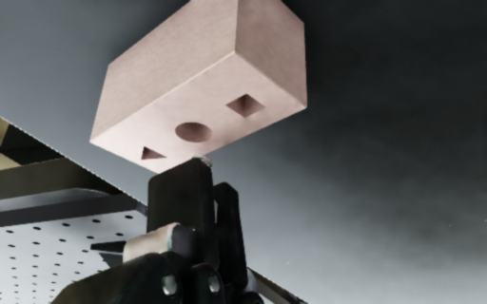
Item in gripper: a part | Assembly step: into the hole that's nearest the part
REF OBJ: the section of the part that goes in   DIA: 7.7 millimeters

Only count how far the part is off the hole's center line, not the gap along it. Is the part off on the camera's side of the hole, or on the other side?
the other side

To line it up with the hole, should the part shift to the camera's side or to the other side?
the camera's side

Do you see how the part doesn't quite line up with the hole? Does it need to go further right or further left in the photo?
It needs to go further left.

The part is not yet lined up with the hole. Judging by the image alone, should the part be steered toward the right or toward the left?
Toward the left

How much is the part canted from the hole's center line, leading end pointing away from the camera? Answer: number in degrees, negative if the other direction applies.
3

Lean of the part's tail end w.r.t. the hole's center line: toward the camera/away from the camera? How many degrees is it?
toward, 3 deg

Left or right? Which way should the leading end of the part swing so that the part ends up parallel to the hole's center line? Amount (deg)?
right, 1 deg
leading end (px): [202, 160]
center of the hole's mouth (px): [193, 132]
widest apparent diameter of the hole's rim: 38 px
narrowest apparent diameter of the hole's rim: 20 px
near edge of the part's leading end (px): [203, 154]
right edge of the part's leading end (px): [213, 161]
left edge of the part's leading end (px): [191, 159]
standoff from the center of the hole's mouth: 7.1 mm
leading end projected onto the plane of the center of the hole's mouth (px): [203, 143]
